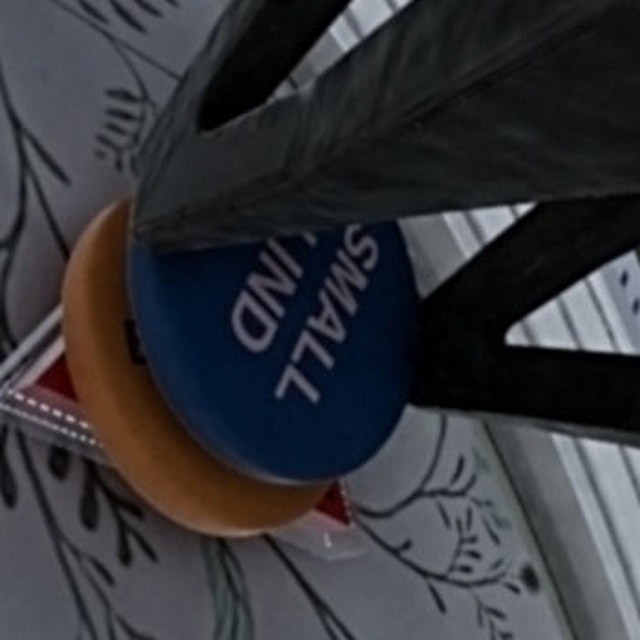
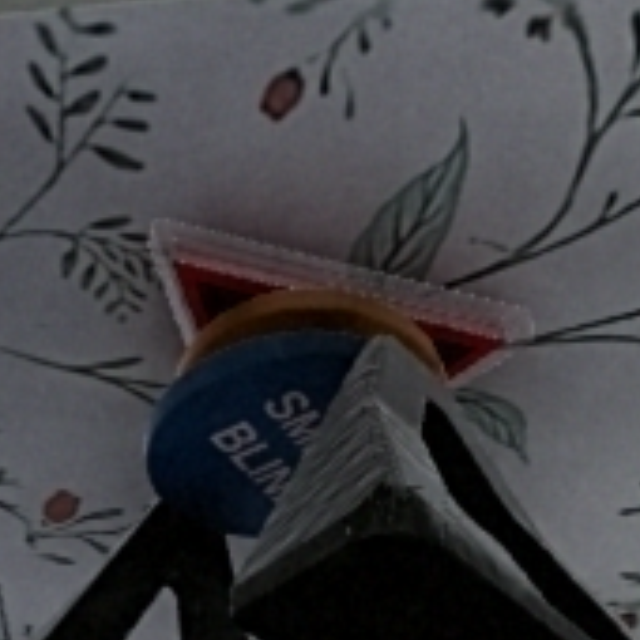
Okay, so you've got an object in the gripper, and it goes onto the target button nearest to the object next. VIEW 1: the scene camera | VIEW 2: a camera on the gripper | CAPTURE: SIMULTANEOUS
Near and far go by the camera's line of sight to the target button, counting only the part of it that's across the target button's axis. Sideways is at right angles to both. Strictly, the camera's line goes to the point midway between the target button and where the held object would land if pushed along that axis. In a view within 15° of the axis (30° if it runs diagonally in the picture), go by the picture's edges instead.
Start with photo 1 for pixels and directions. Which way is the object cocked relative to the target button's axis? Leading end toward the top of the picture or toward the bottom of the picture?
up
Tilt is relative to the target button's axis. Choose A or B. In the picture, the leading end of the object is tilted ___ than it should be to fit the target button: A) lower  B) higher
B
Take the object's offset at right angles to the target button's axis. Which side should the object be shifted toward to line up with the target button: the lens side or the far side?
the lens side
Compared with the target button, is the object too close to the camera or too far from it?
Too far
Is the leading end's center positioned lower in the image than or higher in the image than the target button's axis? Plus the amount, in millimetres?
higher, 4.1 mm
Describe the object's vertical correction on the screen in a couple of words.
Move it down
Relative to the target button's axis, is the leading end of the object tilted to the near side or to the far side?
far side
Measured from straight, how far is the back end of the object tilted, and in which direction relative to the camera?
7°, toward the camera
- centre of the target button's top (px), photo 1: (235, 347)
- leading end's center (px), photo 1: (276, 294)
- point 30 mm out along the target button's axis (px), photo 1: (418, 270)
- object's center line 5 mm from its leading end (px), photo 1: (304, 288)
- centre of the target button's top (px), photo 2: (310, 419)
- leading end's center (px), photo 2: (288, 430)
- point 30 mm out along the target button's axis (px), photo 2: (312, 548)
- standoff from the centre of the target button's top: 7.2 mm
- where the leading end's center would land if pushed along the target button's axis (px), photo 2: (288, 402)
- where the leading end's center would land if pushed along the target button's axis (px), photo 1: (237, 312)
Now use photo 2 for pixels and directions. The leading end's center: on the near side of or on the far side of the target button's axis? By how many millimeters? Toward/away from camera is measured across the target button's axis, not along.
near side, 4.0 mm
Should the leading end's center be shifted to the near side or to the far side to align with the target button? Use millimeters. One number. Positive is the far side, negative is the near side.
4.0
